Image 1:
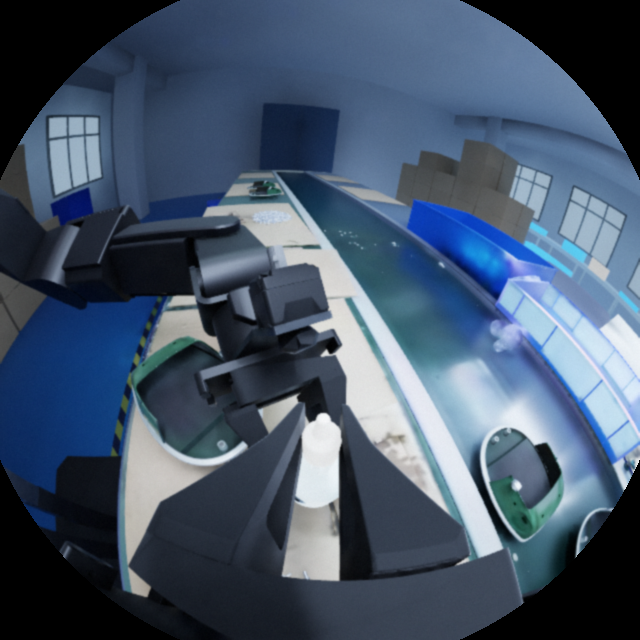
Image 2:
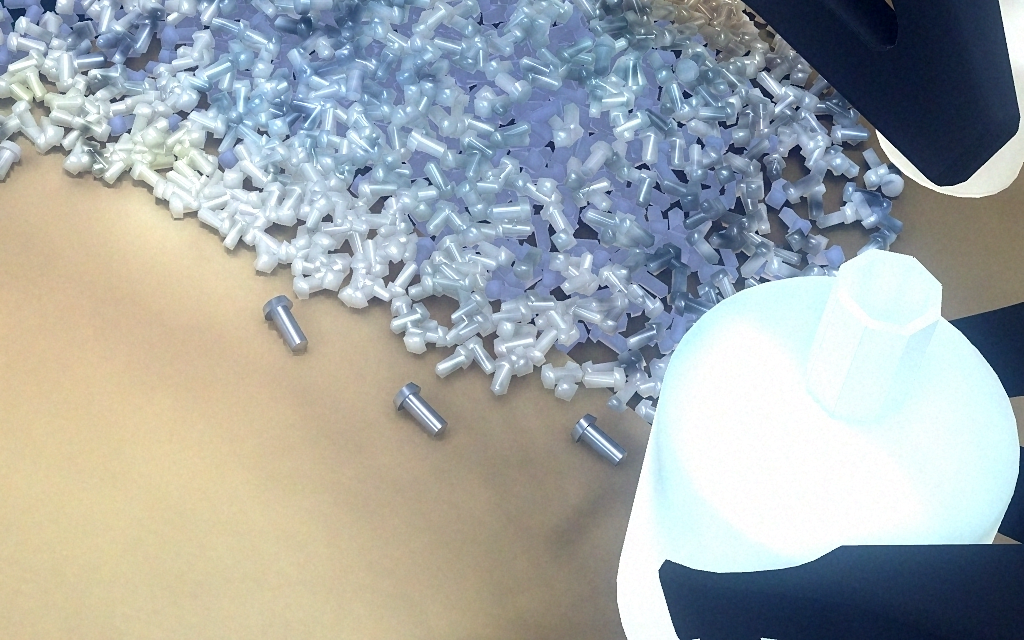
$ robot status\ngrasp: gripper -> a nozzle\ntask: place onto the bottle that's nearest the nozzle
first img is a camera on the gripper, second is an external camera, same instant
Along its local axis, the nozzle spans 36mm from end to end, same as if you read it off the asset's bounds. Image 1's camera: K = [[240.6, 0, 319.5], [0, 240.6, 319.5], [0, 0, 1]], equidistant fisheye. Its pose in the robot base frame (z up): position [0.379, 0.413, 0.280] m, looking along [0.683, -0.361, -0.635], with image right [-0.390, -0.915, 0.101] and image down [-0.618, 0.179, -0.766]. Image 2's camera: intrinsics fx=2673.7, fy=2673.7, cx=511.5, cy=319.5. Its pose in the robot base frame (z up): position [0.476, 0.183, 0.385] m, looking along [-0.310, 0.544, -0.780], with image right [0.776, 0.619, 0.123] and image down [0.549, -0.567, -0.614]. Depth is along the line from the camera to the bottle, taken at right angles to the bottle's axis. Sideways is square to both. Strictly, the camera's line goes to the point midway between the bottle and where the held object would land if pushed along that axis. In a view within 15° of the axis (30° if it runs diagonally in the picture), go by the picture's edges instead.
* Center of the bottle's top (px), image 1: [323, 457]
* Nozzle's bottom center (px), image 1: [320, 450]
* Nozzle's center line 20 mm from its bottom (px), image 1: [320, 434]
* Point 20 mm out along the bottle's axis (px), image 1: [328, 445]
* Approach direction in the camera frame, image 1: [-0.10, 0.77, 0.64]
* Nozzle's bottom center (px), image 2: [948, 141]
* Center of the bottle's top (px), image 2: [890, 291]
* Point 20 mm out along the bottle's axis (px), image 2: [932, 179]
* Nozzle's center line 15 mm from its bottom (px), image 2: [995, 45]
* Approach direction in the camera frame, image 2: [-0.12, 0.61, 0.78]
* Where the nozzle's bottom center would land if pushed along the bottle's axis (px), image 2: [902, 262]
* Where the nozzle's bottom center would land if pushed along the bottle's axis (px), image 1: [316, 462]
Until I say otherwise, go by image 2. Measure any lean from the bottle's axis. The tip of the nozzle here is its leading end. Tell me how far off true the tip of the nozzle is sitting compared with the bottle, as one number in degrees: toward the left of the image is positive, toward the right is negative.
4°
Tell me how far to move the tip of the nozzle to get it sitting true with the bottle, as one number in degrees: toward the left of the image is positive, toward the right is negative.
-4°
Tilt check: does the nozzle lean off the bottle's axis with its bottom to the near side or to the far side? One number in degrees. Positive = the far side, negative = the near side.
-4
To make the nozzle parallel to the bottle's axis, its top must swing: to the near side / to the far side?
Near side
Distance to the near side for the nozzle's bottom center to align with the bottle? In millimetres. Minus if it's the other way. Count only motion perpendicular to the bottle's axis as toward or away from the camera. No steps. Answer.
5.0
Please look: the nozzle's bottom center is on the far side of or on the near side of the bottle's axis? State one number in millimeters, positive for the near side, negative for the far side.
-5.0
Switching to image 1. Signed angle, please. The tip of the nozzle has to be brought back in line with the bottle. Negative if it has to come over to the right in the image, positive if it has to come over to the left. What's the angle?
6°
